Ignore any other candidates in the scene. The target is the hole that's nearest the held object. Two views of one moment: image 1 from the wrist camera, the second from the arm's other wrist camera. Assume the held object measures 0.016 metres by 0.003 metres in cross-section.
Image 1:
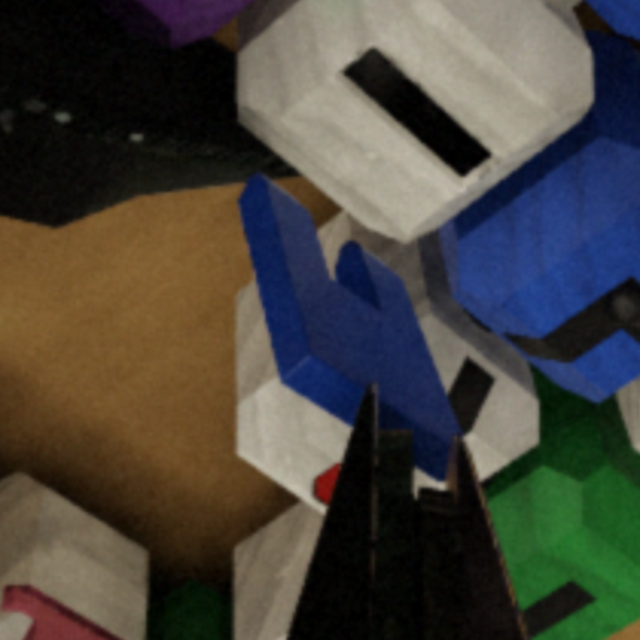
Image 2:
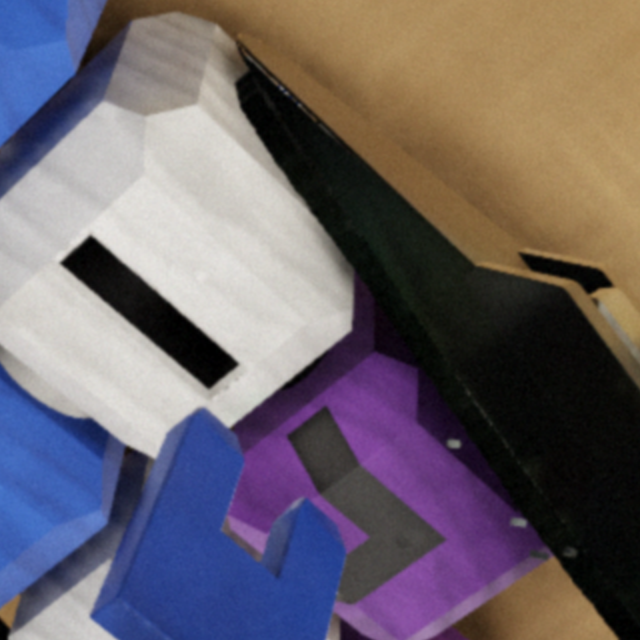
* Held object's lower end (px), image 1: (314, 220)
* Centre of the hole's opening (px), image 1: (419, 117)
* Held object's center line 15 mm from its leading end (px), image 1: (355, 348)
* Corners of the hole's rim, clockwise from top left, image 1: (342, 75), (374, 49), (493, 157), (462, 181)
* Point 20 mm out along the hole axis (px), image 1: (449, 258)
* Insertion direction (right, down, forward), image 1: [-0.05, -0.50, 0.87]
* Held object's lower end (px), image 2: (266, 469)
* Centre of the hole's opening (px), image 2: (151, 317)
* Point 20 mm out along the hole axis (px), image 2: (117, 459)
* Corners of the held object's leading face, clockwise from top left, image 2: (183, 410), (202, 395), (346, 525), (327, 538)
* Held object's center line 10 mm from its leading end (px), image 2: (238, 556)
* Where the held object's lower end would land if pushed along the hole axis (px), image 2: (279, 343)
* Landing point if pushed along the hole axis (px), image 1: (304, 98)
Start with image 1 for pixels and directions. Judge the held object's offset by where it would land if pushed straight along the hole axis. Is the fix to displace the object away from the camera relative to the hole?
Yes
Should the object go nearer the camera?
No
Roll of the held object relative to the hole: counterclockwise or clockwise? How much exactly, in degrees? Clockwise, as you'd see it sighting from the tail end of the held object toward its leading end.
1° counterclockwise
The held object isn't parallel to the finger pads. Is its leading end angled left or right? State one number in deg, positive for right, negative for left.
-15
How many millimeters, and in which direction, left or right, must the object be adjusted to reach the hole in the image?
10.1 mm, right
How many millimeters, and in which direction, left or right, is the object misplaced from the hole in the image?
10.1 mm, left
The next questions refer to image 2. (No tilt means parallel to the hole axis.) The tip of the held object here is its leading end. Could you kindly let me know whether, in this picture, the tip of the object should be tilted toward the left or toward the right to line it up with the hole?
The tip should be tilted toward the left.
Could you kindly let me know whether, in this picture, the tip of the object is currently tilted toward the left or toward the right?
The tip is tilted toward the right.
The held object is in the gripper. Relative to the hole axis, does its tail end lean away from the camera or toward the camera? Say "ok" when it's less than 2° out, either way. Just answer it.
Away
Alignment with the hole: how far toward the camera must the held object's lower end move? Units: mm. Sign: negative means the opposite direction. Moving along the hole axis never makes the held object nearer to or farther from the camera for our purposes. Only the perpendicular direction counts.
0.4
